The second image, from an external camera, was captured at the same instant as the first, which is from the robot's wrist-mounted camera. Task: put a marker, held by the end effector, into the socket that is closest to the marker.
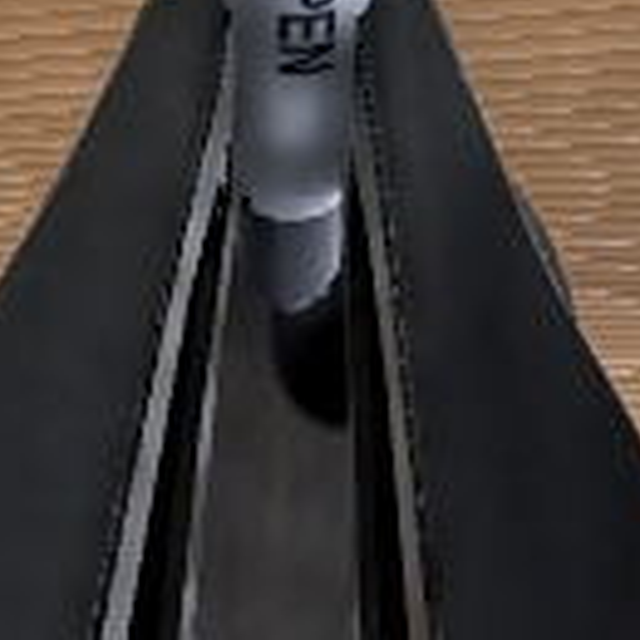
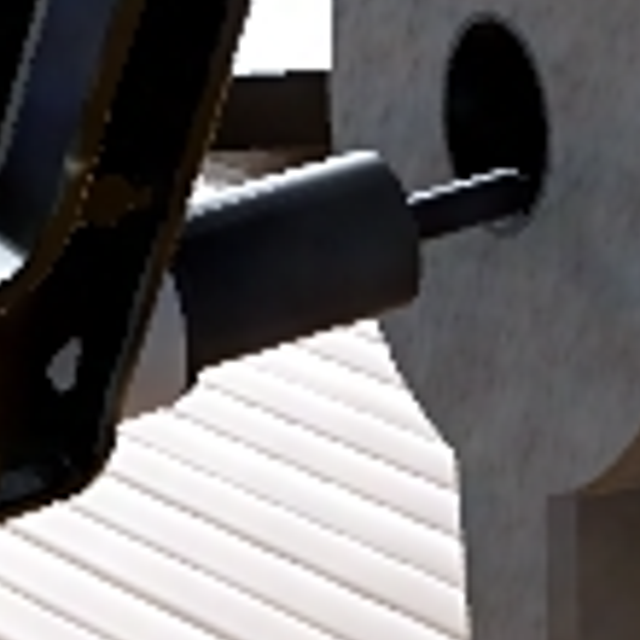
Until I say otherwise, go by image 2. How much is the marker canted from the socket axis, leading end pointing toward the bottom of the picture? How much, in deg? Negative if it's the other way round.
-8
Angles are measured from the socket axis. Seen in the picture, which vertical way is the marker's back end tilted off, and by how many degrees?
Down, 8°
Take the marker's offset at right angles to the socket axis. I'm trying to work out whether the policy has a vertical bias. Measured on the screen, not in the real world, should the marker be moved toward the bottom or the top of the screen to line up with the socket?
Top
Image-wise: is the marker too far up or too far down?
Too far down
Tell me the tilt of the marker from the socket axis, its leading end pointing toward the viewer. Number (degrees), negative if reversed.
3
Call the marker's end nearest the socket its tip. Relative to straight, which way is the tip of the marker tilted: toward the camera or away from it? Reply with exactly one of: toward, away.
toward
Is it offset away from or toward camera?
Toward
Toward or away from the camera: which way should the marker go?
Away from the camera
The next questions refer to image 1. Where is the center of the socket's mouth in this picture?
[342, 339]
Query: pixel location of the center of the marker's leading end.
[287, 302]
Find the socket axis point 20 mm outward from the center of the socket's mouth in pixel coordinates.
[351, 257]
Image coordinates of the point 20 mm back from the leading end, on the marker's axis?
[292, 177]
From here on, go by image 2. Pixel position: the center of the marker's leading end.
[527, 187]
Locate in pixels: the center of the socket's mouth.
[494, 123]
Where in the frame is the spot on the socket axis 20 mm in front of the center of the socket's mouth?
[187, 159]
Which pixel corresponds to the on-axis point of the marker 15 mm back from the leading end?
[297, 256]
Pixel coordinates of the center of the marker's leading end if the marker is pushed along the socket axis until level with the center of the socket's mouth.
[535, 185]
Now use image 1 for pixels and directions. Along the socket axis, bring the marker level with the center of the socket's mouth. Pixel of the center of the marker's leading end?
[287, 304]
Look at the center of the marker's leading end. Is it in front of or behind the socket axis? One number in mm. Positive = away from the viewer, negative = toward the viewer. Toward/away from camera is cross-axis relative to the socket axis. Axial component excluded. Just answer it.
2.2
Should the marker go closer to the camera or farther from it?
Closer
